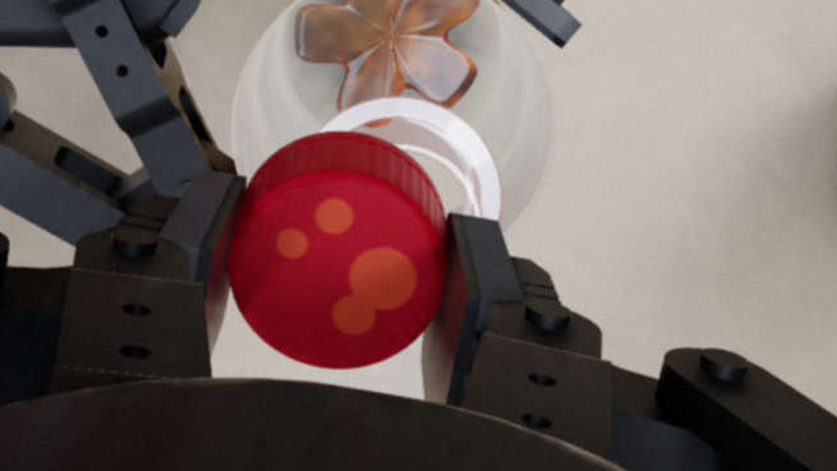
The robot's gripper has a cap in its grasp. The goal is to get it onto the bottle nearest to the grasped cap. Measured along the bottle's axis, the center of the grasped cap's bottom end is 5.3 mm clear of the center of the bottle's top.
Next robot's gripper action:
Swing the cap's rear end 7° toward the camera, pivoting on its leading end. Shift the cap 8 mm right. Then push it straight on.
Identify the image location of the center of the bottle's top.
(397, 225)
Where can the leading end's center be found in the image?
(342, 229)
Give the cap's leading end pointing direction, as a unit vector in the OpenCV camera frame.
[0.05, -0.32, 0.95]
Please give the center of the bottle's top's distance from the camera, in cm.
20.1 cm
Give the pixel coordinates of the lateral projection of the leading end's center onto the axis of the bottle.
(397, 235)
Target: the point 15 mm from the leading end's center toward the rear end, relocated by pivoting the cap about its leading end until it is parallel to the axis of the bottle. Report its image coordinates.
(336, 259)
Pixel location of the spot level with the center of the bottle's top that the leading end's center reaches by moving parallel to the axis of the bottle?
(343, 219)
